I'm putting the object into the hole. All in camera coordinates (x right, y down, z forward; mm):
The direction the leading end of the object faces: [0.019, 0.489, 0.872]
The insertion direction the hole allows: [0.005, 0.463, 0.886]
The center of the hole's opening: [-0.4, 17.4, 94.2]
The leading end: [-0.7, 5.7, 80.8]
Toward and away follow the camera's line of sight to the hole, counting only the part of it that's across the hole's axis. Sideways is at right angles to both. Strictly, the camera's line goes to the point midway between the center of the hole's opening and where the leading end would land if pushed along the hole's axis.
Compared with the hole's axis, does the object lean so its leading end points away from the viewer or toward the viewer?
Toward
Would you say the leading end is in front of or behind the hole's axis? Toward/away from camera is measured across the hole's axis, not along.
Behind
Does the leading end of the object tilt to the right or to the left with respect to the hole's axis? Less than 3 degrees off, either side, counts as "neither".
neither
